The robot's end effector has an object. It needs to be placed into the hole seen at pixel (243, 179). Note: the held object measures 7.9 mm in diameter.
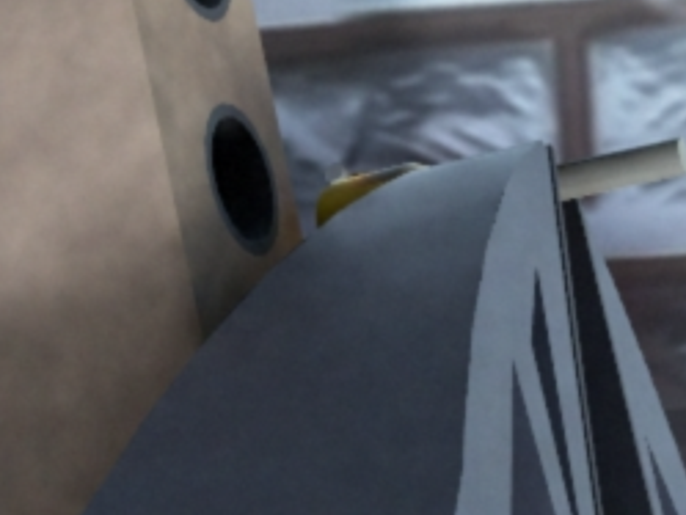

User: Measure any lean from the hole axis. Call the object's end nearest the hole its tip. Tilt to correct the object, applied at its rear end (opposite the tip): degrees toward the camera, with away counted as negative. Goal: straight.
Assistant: -6.5°

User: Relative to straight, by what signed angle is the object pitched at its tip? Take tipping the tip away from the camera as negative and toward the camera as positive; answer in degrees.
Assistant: -6.5°

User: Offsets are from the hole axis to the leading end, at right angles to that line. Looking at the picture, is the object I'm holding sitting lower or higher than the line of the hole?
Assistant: lower

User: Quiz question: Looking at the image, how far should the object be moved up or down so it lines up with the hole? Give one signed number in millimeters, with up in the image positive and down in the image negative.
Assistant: +6 mm

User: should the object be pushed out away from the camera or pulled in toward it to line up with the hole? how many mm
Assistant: pulled in toward the camera, 9 mm

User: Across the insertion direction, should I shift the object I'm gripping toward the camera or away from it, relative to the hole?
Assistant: I should shift it toward the camera.

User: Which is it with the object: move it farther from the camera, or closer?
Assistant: Move it closer to the camera, 9 mm.
